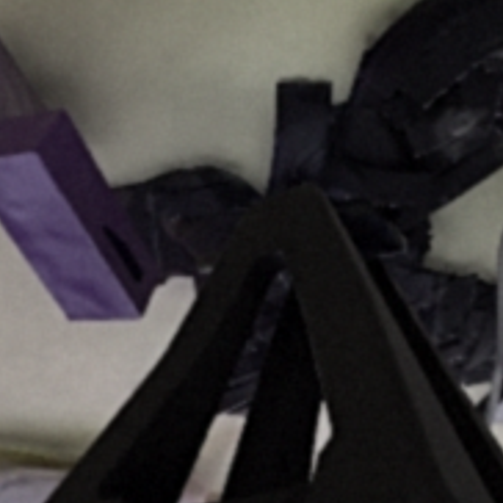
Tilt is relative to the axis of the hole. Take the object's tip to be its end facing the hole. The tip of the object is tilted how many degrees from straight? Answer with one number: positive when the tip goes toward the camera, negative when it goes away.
-10.2°
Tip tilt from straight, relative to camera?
10.2° away from the camera.
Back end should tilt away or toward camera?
away
